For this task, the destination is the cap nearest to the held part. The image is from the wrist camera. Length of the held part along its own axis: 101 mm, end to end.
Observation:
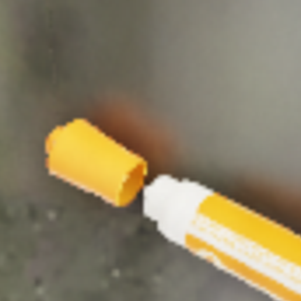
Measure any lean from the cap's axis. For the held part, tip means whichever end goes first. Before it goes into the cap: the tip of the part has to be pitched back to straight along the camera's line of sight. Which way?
Toward the lens

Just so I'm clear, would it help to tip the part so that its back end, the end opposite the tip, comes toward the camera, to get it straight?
No
